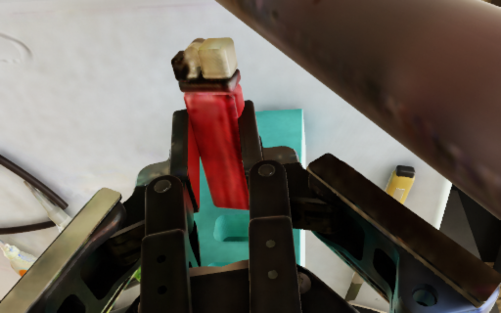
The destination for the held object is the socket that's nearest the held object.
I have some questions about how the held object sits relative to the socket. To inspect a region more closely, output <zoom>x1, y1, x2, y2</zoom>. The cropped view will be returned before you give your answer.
<zoom>110, 60, 340, 290</zoom>
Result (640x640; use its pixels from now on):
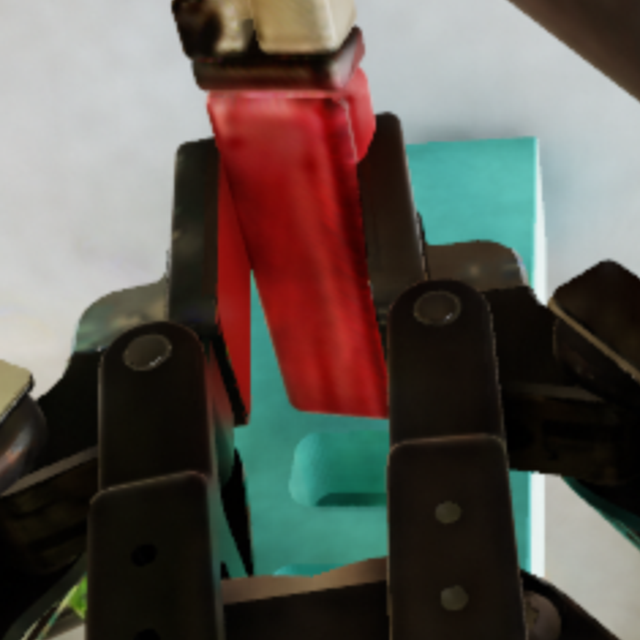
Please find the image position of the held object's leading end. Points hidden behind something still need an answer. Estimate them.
(356, 403)
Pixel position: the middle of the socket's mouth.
(372, 467)
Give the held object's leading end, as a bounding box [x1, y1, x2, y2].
[288, 380, 423, 427]
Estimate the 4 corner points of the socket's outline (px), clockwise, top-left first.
(299, 432), (458, 429), (452, 505), (283, 507)
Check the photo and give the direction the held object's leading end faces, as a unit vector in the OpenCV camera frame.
[0.16, 0.80, 0.58]
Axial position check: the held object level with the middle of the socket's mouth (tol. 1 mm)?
No
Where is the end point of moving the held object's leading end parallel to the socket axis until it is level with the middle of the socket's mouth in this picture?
(366, 450)
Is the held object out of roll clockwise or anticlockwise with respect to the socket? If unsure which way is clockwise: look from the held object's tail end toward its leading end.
Clockwise
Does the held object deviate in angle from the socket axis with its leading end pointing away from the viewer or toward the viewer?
Toward
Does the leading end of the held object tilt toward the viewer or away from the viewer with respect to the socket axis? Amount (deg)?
4° toward
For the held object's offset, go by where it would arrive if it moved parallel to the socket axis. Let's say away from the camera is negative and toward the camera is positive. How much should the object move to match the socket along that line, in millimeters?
+4.1 mm
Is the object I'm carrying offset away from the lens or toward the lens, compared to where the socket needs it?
It's offset away from the lens.
